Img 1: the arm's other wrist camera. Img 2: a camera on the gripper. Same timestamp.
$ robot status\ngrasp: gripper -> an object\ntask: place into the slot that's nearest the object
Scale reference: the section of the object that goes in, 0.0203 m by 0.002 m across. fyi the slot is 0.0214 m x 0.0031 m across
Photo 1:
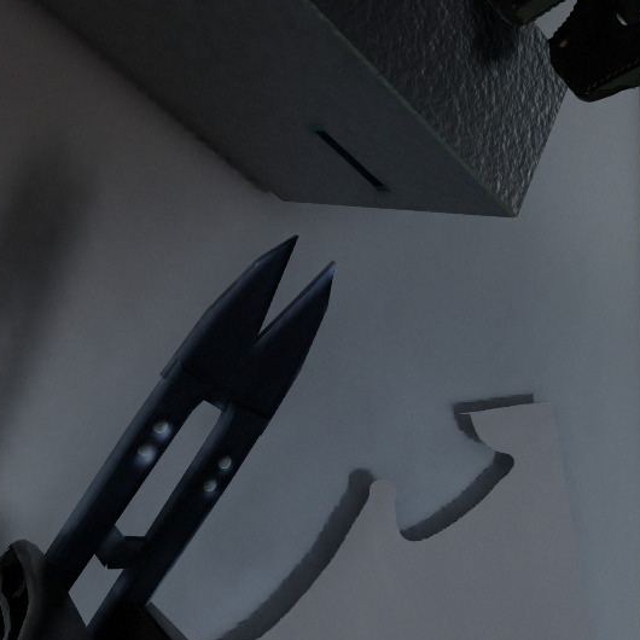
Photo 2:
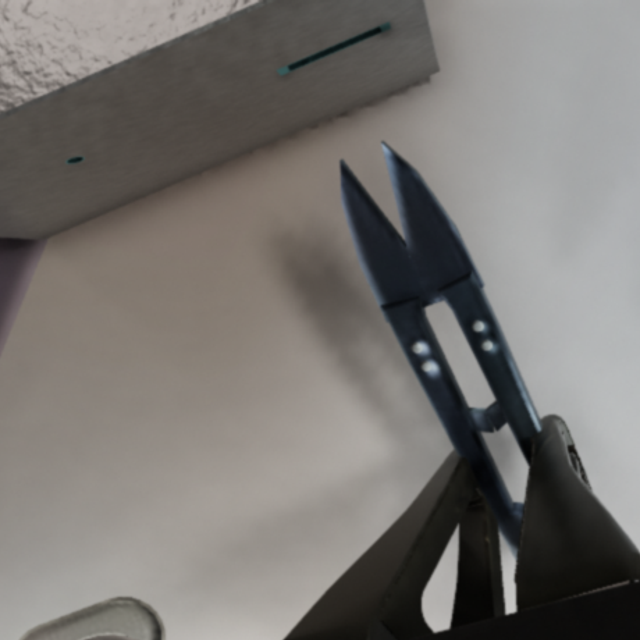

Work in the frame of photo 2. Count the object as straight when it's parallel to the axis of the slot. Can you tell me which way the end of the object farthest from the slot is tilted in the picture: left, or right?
Right

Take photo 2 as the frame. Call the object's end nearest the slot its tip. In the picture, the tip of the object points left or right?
left

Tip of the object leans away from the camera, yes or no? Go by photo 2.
No

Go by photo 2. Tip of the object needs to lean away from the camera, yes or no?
Yes

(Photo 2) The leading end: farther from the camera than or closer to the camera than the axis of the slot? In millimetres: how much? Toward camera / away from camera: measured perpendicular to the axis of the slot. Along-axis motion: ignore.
closer, 5 mm

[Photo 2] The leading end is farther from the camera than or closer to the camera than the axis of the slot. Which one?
closer

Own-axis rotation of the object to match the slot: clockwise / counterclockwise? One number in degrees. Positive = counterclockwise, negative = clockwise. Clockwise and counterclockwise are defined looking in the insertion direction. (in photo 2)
-13

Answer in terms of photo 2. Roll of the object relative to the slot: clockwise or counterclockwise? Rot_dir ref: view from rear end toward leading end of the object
counterclockwise

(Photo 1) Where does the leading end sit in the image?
(315, 248)

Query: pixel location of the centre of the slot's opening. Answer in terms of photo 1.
(350, 159)

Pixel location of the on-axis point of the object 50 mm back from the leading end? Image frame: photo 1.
(172, 466)

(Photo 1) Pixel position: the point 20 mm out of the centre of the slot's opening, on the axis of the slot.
(311, 241)

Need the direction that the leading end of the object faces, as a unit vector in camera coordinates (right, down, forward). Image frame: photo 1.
[0.55, -0.83, 0.11]

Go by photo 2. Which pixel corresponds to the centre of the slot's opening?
(334, 49)

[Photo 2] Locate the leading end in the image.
(361, 150)

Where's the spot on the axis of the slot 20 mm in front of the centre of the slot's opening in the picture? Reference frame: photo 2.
(372, 138)

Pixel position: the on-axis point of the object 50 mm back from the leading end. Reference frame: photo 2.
(459, 354)

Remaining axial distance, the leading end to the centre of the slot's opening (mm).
23 mm

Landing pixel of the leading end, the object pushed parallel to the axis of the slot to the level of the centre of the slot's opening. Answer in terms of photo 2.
(316, 45)

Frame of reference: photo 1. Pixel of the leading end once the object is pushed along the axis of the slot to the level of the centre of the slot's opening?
(360, 152)

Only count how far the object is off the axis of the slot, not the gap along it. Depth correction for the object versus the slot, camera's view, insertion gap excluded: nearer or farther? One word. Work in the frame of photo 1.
farther

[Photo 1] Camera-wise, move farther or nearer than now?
Farther
